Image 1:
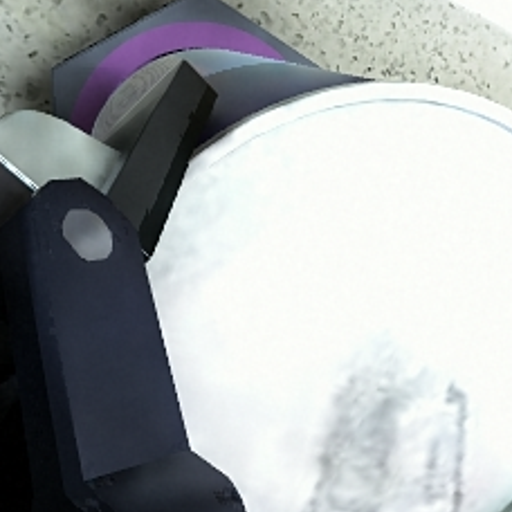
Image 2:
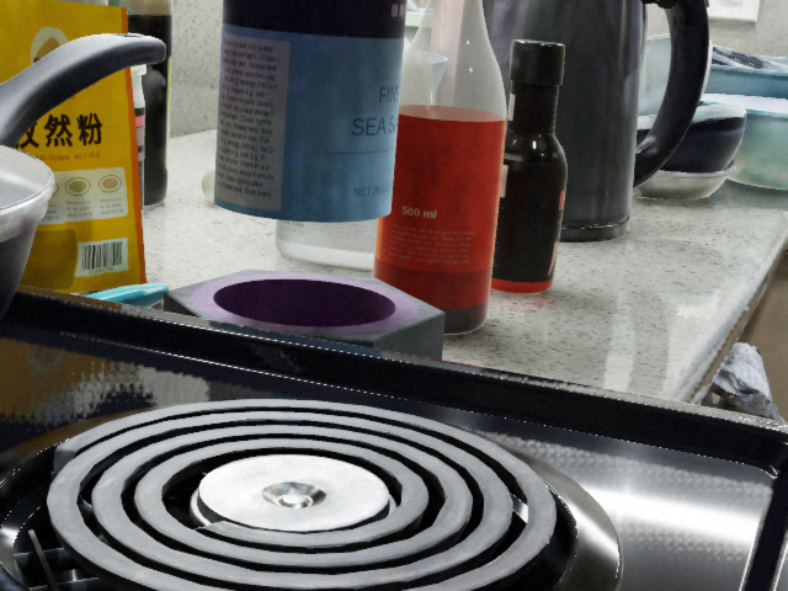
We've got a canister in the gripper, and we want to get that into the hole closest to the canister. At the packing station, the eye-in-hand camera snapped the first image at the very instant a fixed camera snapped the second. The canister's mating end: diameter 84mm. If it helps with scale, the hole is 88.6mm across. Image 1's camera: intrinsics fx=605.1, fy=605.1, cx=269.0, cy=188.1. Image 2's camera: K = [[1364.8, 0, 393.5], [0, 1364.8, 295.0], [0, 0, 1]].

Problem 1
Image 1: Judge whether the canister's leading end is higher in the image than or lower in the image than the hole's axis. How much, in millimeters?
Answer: 4 mm higher

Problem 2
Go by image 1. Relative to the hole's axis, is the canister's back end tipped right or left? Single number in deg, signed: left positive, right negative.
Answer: -0.6

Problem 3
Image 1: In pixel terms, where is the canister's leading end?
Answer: (208, 169)

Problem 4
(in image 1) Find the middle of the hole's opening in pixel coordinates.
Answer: (199, 152)

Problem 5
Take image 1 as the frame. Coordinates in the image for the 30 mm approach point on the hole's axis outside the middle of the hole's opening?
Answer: (210, 167)

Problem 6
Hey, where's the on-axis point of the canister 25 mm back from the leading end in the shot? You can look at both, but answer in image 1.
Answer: (222, 186)

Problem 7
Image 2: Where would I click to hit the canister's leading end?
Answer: (302, 204)

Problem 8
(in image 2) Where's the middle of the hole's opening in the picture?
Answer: (305, 301)

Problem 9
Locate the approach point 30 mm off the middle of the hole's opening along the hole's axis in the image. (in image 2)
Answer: (308, 241)

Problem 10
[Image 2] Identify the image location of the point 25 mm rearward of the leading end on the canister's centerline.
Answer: (305, 152)

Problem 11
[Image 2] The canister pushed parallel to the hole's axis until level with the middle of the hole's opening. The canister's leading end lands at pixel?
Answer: (296, 302)

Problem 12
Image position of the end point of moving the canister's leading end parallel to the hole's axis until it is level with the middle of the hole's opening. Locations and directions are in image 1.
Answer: (190, 144)

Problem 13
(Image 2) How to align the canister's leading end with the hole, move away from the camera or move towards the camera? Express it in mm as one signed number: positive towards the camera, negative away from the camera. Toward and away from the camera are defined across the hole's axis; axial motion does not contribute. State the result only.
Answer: -4

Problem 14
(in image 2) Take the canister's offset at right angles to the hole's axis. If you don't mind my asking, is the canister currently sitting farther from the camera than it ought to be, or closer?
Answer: closer
